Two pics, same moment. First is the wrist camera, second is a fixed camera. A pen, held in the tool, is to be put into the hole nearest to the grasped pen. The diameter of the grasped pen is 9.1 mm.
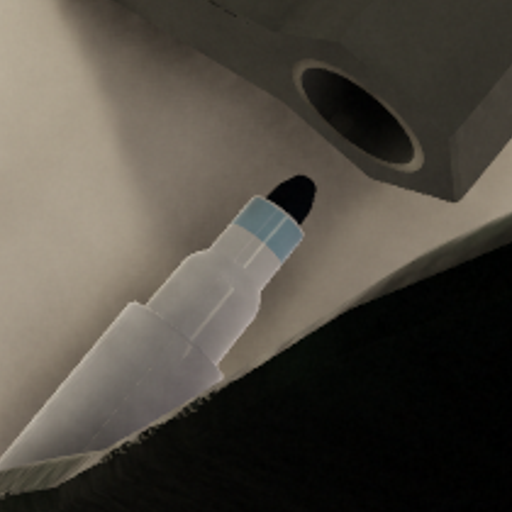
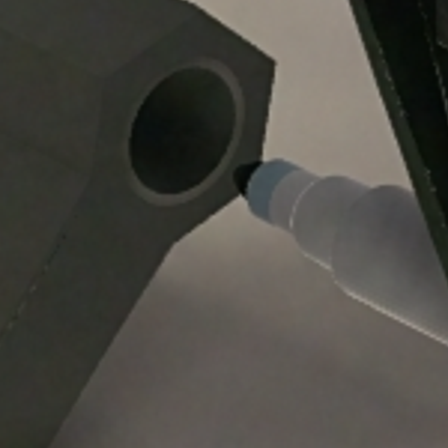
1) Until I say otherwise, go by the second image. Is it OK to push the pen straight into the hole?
Not yet. Move the pen 1.0 mm up in the image and 2.3 mm closer to the camera. Then push it straight in.
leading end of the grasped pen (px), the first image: [309, 179]
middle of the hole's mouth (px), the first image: [356, 116]
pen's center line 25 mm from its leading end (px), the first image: [103, 429]
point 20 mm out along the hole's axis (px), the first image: [188, 317]
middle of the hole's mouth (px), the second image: [182, 131]
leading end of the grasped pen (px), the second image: [239, 173]
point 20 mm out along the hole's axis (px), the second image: [347, 213]
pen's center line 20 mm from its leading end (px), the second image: [408, 256]
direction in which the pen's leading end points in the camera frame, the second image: [-0.55, -0.32, 0.78]
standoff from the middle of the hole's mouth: 5.4 mm
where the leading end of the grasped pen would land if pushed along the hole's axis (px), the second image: [196, 151]
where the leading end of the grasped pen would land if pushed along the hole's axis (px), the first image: [352, 128]
